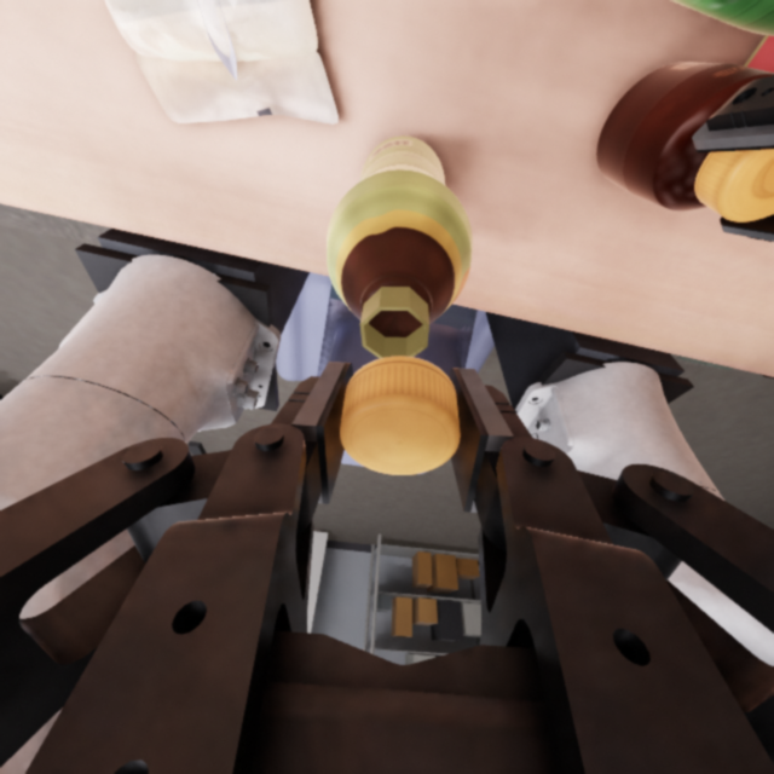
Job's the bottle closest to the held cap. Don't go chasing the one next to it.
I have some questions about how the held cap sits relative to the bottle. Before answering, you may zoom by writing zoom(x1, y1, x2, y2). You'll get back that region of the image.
zoom(240, 260, 530, 550)
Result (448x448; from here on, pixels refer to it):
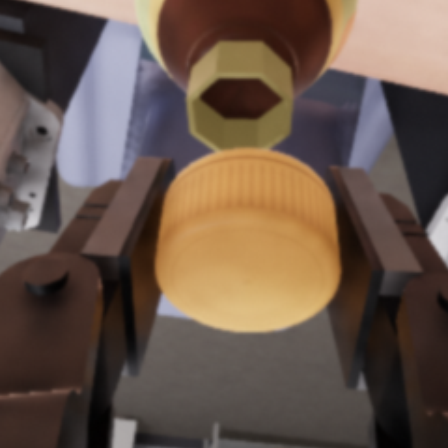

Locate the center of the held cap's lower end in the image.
[248, 214]

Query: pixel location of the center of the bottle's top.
[239, 117]

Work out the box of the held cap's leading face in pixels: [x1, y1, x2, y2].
[164, 144, 333, 269]

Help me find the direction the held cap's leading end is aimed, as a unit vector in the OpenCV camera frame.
[0.05, -0.65, 0.76]

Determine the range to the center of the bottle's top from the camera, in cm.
11.2 cm

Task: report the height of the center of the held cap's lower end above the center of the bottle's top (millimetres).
31.2 mm

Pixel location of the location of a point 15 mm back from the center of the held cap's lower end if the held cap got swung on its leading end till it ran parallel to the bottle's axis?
[245, 283]

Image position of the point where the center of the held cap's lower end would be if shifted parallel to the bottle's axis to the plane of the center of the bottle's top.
[251, 111]

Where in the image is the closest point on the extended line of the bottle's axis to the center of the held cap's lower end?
[233, 220]

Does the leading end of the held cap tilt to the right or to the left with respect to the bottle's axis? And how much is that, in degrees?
0°

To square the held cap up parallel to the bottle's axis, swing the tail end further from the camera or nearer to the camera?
Further

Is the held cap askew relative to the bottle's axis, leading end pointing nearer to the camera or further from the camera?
Further

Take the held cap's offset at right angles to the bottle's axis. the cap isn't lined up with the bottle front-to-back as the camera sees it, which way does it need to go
back, away from the camera

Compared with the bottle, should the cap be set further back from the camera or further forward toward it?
Further back
